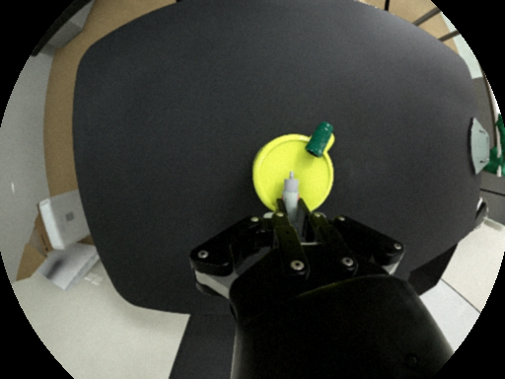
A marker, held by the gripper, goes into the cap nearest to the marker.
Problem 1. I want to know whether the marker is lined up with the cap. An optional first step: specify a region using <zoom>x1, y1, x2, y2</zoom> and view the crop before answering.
<zoom>240, 100, 360, 220</zoom>
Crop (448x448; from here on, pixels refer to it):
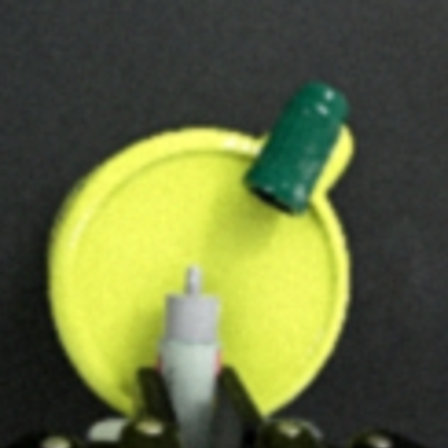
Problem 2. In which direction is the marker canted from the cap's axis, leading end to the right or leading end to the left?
left
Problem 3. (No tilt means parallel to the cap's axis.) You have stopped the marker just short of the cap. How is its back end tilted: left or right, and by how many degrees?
Right, 27°
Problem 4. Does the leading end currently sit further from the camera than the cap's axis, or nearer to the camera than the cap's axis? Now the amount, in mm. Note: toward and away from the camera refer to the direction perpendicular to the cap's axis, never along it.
Unclear from this view: probably between 20.0 mm nearer and 4.0 mm further. A closer look or another angle would help.
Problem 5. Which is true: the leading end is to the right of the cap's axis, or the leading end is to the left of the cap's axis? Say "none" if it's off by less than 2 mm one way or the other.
left
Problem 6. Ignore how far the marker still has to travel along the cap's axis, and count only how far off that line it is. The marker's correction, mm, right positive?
8.8 mm
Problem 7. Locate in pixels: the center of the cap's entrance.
(270, 200)
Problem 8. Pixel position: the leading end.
(194, 264)
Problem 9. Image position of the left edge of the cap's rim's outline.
(245, 185)
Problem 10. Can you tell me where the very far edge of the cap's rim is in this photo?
(267, 203)
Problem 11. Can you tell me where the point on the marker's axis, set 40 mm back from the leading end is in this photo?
(185, 422)
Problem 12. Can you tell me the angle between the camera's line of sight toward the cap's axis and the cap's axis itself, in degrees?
81°
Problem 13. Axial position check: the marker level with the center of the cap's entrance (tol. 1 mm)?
no
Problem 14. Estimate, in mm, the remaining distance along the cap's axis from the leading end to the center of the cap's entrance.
24.6 mm
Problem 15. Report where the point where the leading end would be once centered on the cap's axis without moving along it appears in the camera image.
(223, 282)
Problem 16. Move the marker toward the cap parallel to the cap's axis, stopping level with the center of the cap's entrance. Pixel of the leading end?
(241, 180)
